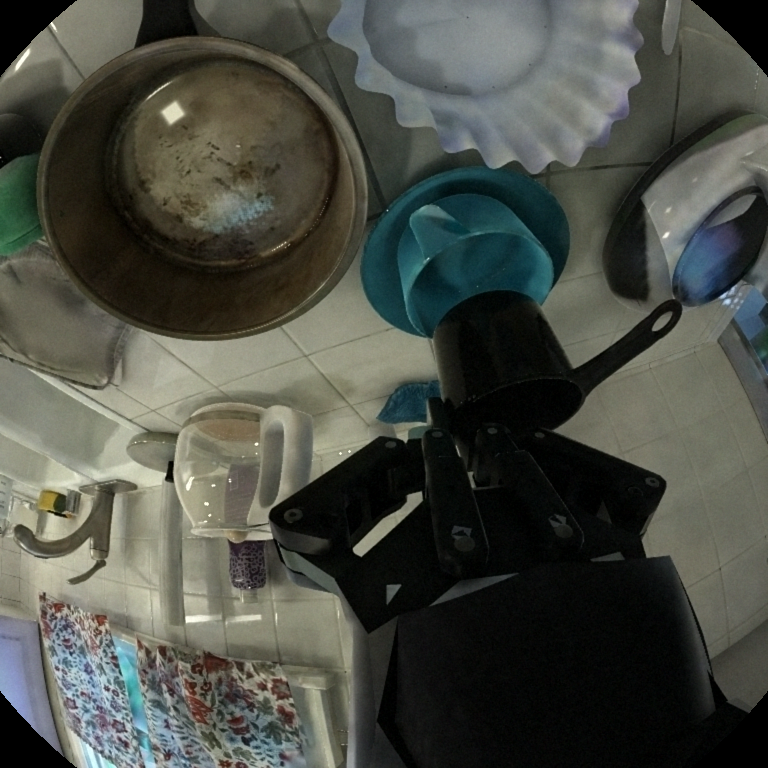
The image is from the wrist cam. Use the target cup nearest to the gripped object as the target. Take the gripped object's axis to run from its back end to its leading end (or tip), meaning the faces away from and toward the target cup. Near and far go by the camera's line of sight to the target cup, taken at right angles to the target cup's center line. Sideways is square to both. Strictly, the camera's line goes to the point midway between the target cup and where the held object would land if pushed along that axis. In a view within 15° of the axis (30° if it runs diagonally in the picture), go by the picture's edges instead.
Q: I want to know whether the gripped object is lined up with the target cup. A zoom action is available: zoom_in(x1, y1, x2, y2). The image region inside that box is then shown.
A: zoom_in(330, 150, 690, 510)
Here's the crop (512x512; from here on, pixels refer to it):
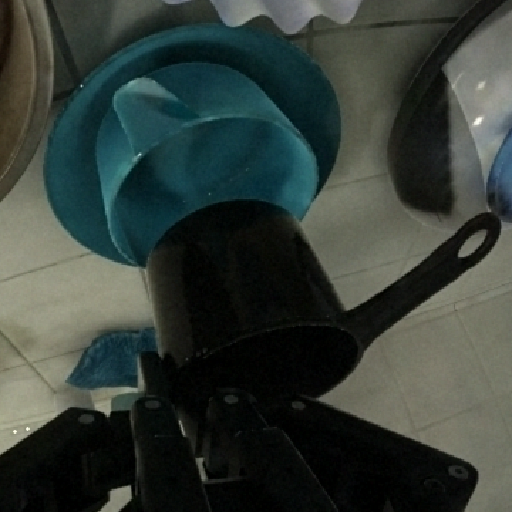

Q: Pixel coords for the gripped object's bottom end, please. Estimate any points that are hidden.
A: (225, 256)

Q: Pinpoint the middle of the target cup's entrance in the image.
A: (218, 207)

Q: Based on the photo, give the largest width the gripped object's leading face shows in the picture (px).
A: 158 px

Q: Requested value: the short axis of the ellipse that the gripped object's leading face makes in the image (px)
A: 101 px

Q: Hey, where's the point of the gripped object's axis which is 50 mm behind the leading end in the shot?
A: (258, 357)

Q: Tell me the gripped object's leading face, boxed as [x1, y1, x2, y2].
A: [147, 195, 299, 305]

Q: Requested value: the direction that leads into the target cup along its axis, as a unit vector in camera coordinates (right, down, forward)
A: [-0.14, -0.85, 0.51]

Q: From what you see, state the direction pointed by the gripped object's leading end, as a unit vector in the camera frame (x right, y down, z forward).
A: [-0.08, -0.83, 0.55]

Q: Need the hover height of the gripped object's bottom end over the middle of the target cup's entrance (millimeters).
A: 14.3 mm

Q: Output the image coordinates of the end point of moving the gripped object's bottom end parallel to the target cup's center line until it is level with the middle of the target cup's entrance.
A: (215, 232)

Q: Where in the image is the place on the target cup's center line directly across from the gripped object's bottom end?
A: (229, 232)

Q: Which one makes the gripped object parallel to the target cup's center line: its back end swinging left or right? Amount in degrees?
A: Right, 2 deg

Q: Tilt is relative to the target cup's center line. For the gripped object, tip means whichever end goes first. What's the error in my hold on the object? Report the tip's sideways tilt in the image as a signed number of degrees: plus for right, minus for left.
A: 2°

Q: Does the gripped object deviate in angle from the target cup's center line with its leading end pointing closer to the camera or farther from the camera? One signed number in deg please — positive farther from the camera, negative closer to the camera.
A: +4

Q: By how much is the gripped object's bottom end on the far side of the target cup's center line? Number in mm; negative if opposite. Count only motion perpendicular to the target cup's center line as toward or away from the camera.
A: +14.6

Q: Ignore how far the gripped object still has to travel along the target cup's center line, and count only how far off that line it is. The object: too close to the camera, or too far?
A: Too far
